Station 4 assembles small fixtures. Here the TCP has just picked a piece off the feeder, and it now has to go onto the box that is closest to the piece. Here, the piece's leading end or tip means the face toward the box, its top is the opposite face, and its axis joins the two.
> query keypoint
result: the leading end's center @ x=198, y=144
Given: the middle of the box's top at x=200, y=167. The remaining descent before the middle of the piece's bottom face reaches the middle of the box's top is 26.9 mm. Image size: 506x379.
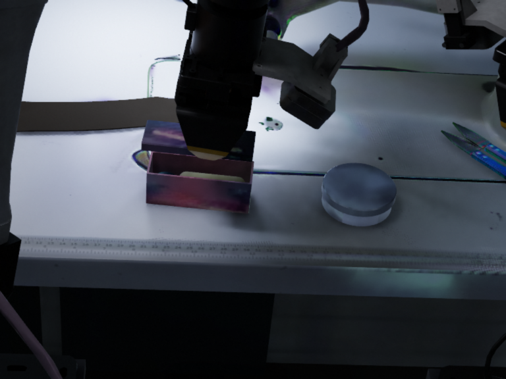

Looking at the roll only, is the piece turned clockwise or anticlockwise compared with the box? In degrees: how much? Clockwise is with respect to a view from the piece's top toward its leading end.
clockwise, 0.6 deg
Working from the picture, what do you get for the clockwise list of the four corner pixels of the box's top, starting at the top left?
x=151, y=151, x=253, y=161, x=250, y=184, x=146, y=173
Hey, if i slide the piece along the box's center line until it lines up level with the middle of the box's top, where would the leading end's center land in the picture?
x=197, y=167
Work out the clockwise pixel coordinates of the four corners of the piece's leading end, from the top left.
x=147, y=126, x=255, y=138, x=252, y=162, x=141, y=150
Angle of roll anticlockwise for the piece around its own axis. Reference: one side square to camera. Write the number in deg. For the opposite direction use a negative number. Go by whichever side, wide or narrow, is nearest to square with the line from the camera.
-4.3
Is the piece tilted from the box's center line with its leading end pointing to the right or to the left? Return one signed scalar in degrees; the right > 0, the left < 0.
0.0
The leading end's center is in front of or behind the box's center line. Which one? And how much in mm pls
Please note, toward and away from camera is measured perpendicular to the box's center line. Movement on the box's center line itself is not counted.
in front, 0.5 mm
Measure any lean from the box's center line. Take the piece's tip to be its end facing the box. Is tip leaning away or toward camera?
toward
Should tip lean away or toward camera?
away
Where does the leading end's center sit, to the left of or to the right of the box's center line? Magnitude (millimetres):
left, 2.8 mm
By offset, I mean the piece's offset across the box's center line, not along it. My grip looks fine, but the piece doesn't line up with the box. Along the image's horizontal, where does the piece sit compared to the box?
To the left of it.
